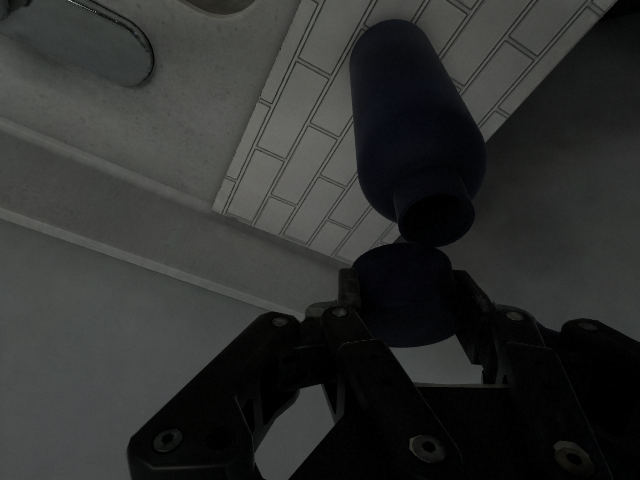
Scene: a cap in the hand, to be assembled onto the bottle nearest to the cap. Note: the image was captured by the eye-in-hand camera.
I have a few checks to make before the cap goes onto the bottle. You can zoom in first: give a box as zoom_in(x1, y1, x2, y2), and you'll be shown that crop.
zoom_in(230, 110, 540, 420)
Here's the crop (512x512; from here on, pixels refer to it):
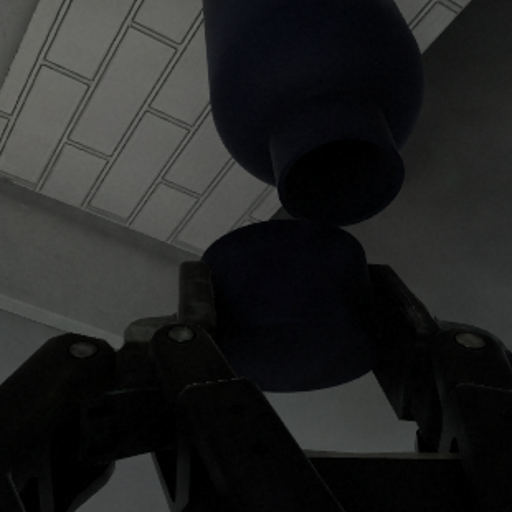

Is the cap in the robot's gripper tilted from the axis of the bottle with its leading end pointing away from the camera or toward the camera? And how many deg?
toward, 11°

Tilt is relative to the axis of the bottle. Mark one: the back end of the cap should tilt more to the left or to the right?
right

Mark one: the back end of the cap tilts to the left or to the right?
left
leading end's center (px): [280, 263]
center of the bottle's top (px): [340, 183]
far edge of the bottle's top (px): [347, 226]
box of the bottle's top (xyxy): [278, 133, 404, 227]
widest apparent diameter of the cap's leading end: 166 px
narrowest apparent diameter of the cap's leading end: 84 px
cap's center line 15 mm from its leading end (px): [286, 315]
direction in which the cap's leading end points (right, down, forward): [0.03, -0.81, 0.58]
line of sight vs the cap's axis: 59°
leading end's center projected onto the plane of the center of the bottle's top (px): [267, 184]
